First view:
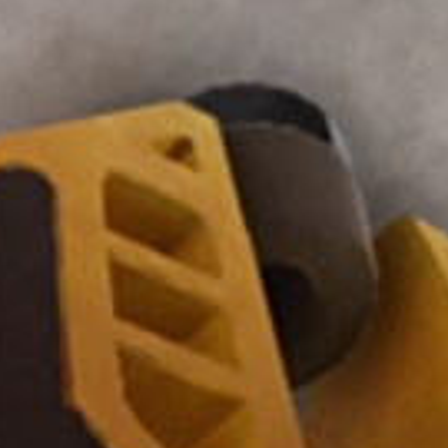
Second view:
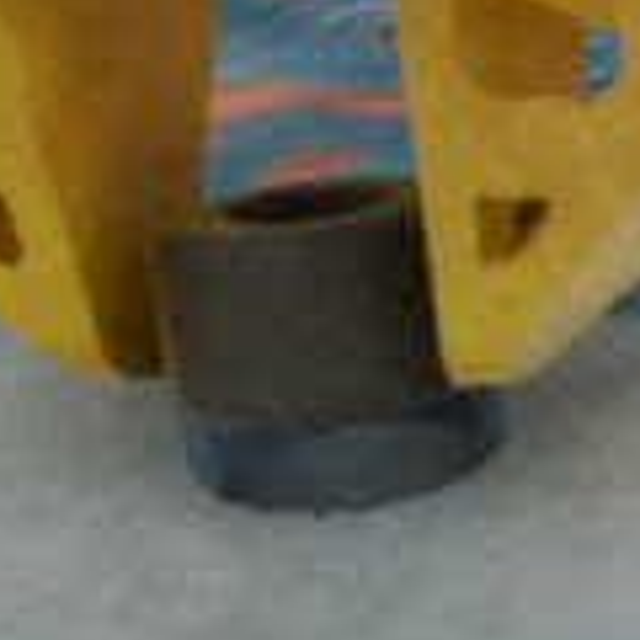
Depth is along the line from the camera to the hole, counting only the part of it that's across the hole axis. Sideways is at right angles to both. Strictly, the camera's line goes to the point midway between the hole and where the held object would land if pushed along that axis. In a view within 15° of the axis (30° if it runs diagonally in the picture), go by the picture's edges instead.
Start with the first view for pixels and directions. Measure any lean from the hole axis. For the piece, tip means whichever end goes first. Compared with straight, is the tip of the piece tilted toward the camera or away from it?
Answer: The tip is tilted 13° toward the camera.
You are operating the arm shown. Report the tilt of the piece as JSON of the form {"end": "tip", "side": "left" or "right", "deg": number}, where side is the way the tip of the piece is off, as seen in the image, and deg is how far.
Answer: {"end": "tip", "side": "right", "deg": 7}
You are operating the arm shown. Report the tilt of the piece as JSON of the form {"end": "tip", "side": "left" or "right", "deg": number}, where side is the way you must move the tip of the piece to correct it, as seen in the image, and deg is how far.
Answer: {"end": "tip", "side": "left", "deg": 7}
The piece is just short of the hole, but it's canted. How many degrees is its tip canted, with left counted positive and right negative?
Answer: -7°
